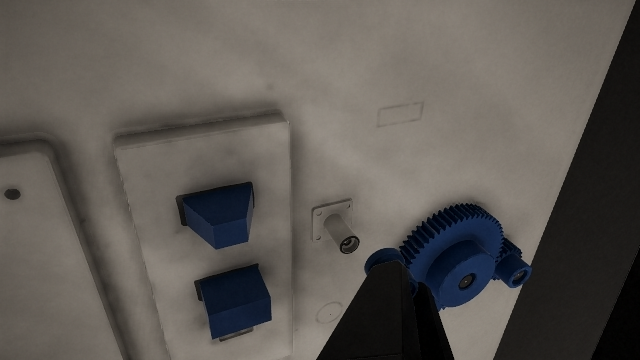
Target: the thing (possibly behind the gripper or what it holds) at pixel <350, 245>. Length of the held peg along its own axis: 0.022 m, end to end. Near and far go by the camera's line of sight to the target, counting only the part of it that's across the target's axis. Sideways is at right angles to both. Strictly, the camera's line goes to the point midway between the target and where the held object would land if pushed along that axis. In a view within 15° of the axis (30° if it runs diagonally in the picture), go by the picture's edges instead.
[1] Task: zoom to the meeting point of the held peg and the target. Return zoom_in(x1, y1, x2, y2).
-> zoom_in(320, 180, 420, 280)
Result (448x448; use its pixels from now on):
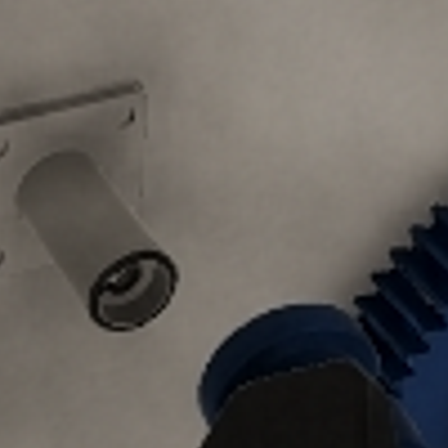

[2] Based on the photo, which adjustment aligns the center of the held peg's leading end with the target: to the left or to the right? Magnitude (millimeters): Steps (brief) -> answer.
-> Leading end at (280, 368), target at (135, 294)
Gap along the axis ≈ 13.7 mm
Pushed straight on, it lands at (196, 264)
Its miss has a component of 66.9 px to the right
Scale that way ≈ 11.86 px/mm
Offset = 66.9 / 11.86 = 5.6 mm
=> Left, 5.6 mm

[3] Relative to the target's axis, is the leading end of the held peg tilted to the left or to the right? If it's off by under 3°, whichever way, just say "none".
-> Right

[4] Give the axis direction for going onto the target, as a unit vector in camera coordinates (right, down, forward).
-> [-0.40, -0.50, 0.77]

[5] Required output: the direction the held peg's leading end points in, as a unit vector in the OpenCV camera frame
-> [-0.27, -0.52, 0.81]
